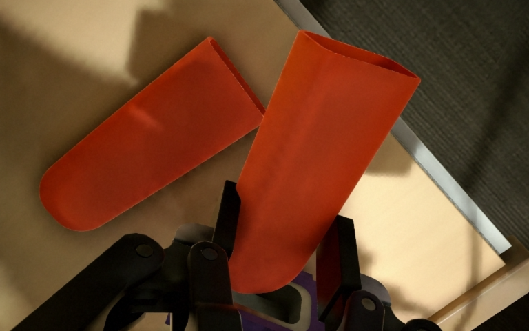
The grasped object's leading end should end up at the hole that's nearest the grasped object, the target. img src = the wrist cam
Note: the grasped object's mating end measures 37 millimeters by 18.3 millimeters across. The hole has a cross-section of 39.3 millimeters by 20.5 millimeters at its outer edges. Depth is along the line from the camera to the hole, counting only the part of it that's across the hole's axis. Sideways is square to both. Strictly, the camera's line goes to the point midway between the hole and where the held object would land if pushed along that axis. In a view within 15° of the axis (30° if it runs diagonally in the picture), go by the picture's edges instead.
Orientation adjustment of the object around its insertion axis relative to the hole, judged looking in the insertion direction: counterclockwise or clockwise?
clockwise

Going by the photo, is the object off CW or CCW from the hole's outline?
It's off 30° CCW.

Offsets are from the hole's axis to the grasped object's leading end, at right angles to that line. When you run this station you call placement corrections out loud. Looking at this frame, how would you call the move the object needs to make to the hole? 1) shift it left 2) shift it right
2

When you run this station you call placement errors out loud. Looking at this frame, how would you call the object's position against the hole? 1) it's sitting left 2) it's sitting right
1

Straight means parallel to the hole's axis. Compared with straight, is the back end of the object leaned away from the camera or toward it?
Away from the camera

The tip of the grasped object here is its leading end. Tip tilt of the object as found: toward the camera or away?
As found, the tip is tilted 7° toward the camera.

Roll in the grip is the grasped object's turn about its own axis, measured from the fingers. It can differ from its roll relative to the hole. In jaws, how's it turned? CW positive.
-27°
